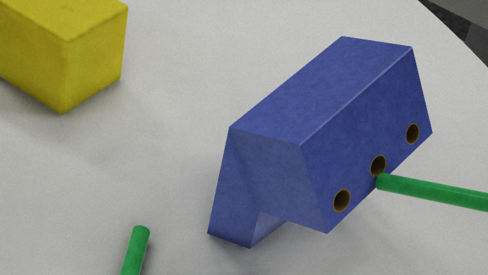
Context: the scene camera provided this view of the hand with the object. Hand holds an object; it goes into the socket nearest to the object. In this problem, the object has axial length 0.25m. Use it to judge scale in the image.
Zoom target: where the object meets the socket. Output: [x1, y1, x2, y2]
[340, 130, 440, 230]
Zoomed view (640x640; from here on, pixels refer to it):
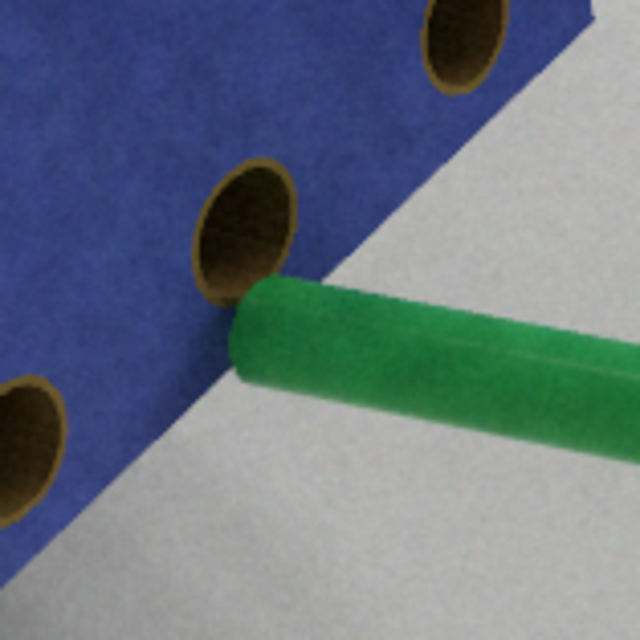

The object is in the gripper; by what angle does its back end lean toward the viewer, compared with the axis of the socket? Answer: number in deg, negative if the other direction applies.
1

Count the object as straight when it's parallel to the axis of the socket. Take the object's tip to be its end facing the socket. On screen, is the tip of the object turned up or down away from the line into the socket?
down

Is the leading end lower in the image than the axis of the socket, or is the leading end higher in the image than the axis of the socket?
Lower

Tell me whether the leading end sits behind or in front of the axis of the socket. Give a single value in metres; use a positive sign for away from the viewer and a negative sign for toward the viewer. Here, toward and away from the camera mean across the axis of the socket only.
0.0022

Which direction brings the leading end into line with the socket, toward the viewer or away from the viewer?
Toward

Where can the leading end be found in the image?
x=267, y=330

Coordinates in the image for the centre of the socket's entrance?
x=245, y=232

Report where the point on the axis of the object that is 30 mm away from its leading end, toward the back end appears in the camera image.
x=617, y=404

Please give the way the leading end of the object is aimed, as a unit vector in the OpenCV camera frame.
[-0.69, -0.14, 0.71]

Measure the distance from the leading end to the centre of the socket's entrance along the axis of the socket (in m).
0.0025 m

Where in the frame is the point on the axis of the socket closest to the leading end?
x=273, y=239

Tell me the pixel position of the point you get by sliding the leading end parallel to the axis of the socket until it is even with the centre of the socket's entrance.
x=239, y=323

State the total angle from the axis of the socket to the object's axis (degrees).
3°
